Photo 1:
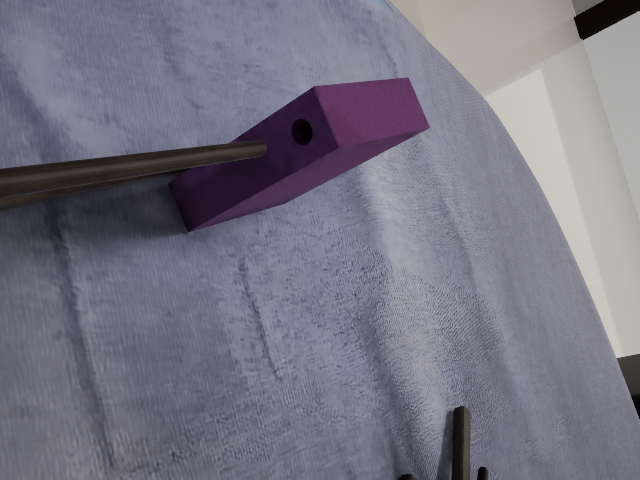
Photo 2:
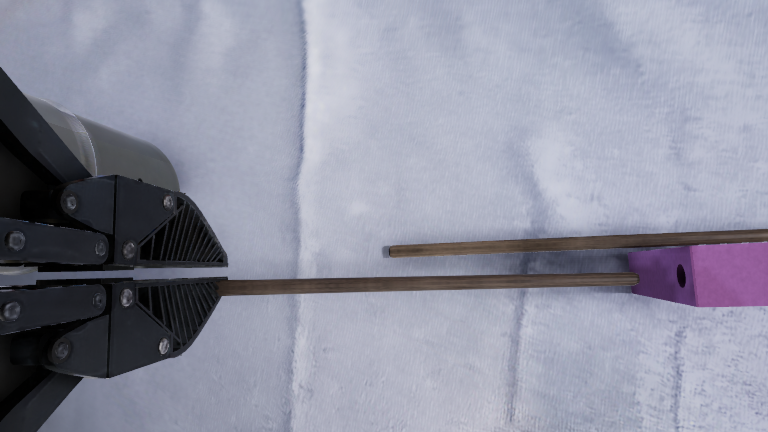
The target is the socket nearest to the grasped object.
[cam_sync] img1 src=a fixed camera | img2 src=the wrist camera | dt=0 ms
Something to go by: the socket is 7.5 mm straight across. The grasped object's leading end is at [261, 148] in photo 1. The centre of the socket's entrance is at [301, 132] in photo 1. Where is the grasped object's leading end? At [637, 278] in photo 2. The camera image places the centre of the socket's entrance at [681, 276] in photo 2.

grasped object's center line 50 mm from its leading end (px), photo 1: [116, 167]
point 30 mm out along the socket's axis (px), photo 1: [226, 145]
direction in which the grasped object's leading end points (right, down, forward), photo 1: [0.56, -0.20, 0.81]
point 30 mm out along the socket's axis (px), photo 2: [581, 279]
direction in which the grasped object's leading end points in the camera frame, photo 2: [0.99, -0.05, -0.16]
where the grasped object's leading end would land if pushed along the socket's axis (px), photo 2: [674, 277]
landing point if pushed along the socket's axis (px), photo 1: [287, 143]

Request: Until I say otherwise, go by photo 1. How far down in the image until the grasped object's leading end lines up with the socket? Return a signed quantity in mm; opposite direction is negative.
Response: -2

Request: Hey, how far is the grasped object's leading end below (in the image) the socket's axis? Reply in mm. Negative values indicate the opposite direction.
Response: +2

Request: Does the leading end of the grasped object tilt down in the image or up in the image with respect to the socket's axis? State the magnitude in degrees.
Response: down, 2°

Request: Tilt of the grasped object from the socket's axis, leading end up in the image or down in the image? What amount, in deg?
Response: down, 2°

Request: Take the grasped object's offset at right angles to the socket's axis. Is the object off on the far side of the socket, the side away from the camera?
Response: Yes

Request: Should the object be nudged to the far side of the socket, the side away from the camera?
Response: No

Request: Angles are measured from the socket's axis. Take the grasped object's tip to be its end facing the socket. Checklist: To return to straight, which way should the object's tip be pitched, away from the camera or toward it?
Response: The tip should be pitched 4° toward the camera.

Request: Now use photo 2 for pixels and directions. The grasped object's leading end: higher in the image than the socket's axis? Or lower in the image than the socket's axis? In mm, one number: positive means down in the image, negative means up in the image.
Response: 0
